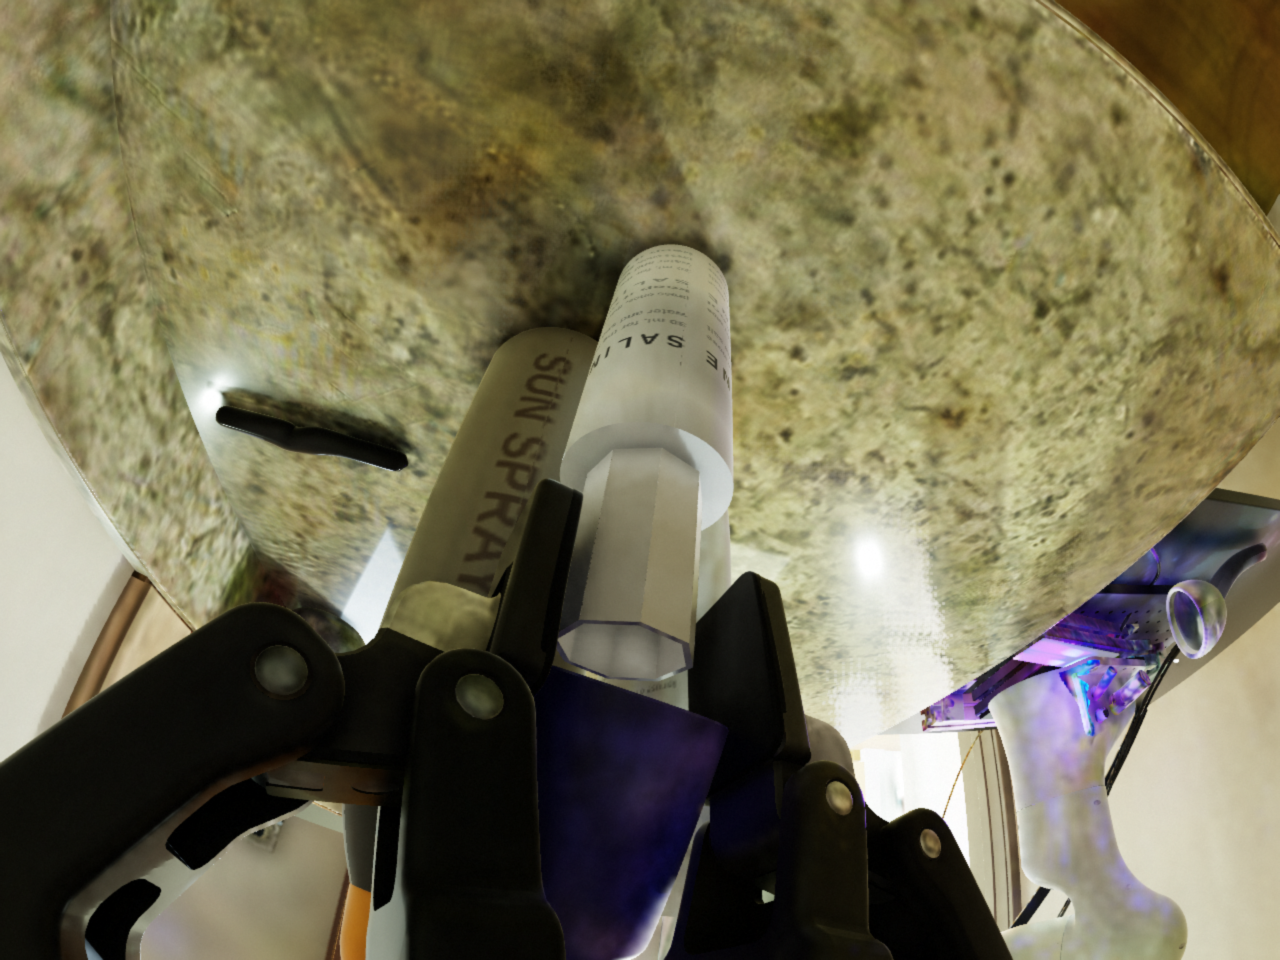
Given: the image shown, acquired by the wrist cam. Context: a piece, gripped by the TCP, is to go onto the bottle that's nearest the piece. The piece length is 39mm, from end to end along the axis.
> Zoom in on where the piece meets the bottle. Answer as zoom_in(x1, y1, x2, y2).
zoom_in(370, 480, 850, 960)
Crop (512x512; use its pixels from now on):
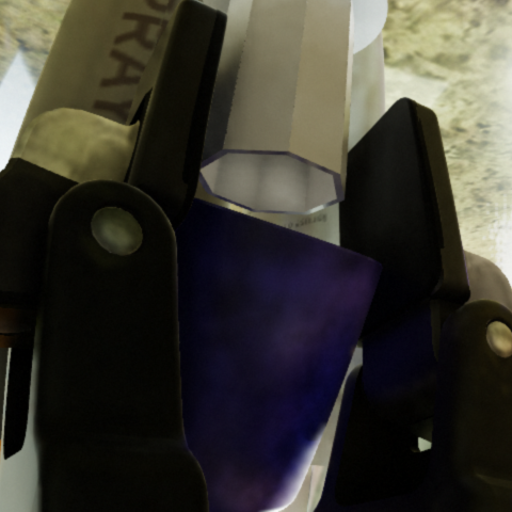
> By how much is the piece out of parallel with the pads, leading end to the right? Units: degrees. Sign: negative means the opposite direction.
1
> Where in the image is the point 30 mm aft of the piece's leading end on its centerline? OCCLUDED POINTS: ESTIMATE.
(198, 416)
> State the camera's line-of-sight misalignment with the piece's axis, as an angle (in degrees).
87°
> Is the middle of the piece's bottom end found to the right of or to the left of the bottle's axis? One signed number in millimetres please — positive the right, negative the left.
0.5
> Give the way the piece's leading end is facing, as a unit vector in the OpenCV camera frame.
[0.31, -0.85, 0.42]
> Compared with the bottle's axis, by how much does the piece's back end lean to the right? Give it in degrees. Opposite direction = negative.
-11
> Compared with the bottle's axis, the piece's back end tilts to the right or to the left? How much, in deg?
left, 11°
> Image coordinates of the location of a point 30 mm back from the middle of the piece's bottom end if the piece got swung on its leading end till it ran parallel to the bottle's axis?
(236, 434)
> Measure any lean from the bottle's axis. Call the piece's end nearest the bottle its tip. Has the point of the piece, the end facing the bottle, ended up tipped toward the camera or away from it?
Toward the camera
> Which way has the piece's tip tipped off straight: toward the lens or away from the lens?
Toward the lens, by 17°.
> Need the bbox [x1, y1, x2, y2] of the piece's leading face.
[151, 186, 383, 265]
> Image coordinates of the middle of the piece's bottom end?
(265, 229)
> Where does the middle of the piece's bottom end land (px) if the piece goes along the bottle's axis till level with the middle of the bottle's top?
(272, 185)
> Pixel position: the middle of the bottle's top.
(268, 185)
